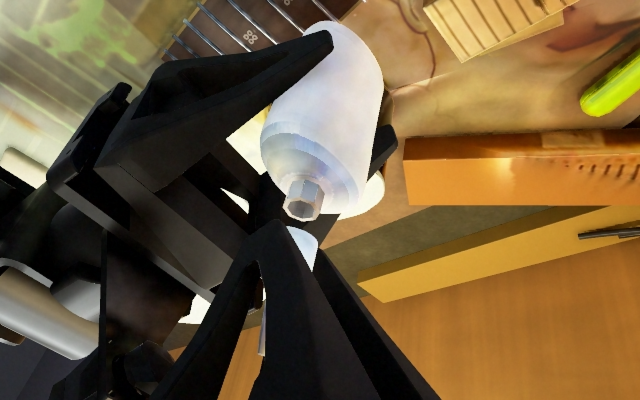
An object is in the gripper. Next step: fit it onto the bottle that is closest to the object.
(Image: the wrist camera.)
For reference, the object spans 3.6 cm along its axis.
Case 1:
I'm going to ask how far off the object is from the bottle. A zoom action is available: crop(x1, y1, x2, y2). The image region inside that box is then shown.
crop(170, 150, 420, 400)
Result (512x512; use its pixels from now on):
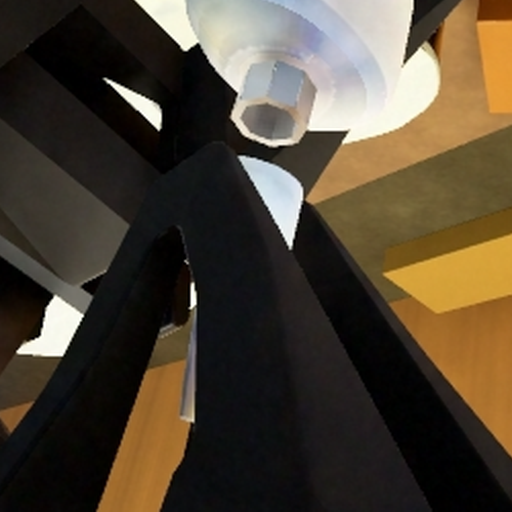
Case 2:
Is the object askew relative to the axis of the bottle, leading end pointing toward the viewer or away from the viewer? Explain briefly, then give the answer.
Leading end at (250, 183)
30 mm back along its center line: (198, 379)
If it were straight, that would be at (194, 369)
The difference has a component of 9.9 px away from the viewer
At about 2.91 px/mm, that's 9.9 / 2.91 = 3.4 mm
Its rear end leans asin(3.4 / 30) = 7° that way, so its leading end points toward the viewer
Answer: Toward
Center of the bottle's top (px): (268, 122)
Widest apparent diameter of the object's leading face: 109 px
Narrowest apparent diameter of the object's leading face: 49 px
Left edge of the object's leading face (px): (197, 169)
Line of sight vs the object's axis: 63°
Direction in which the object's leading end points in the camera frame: [0.20, -0.82, 0.53]
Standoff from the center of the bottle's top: 11.6 mm
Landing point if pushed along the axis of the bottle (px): (267, 124)
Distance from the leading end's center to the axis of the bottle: 0.6 mm
